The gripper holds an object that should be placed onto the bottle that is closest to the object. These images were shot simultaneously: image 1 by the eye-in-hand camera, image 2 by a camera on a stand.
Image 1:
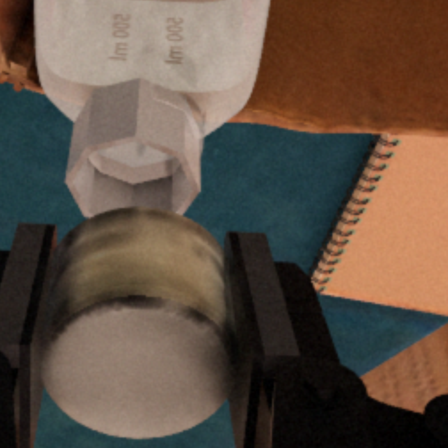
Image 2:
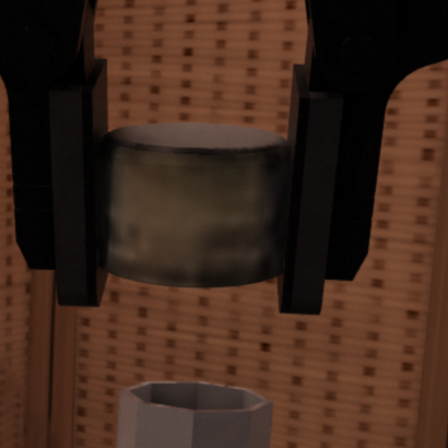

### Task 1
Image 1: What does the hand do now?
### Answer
Swing the object's rear end 10° farther from the camera, pivoting on its leading end. Shift the object 2.1 mm left and 0.5 mm closer to the camera. Then slide it straight on.
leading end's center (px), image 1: (139, 281)
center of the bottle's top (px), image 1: (132, 186)
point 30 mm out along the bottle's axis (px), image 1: (125, 311)
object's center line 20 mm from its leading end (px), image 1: (138, 367)
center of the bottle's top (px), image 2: (196, 395)
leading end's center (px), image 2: (192, 261)
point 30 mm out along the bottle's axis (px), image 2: (207, 220)
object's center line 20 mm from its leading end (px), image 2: (195, 143)
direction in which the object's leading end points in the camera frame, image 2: [-0.03, 0.94, 0.34]
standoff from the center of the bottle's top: 22.9 mm
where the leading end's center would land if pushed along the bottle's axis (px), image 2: (184, 393)
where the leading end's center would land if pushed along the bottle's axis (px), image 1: (143, 188)
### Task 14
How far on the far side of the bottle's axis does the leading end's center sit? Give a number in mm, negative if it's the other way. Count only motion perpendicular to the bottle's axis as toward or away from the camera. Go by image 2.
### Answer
+0.6
